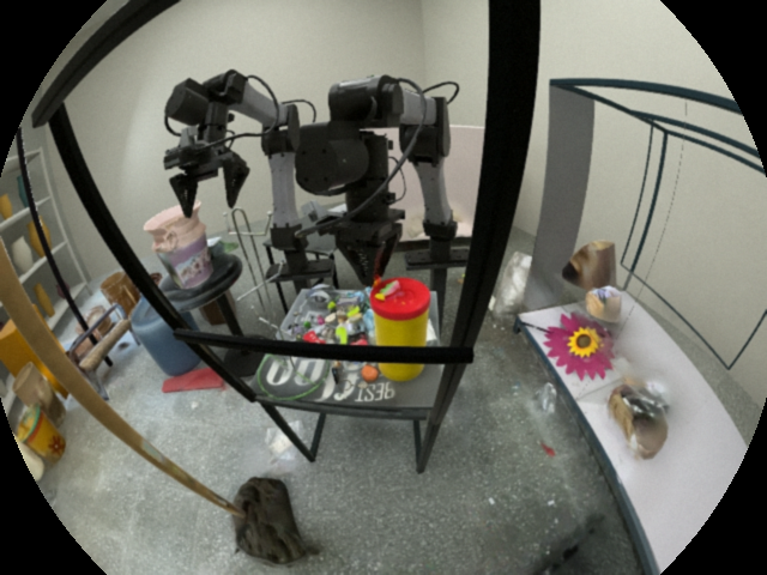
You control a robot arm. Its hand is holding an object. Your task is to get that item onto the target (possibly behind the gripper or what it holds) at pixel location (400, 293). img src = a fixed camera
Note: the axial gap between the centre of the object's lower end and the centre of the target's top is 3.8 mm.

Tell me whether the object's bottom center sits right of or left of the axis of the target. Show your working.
Bottom at [372, 281], target at [400, 293]
Gap along the axis ≈ 3.8 mm
Pushed straight on, it lands at [372, 283]
Its miss has a component of 26.9 px left
Scale that way ≈ 0.68 px/mm
Offset = 26.9 / 0.68 = 39.6 mm
Final answer: left

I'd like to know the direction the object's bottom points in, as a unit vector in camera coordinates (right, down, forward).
[0.05, 0.82, 0.57]

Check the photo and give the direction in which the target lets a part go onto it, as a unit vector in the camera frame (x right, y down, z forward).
[0.05, 0.82, 0.57]

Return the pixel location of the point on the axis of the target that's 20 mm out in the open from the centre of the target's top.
[399, 282]
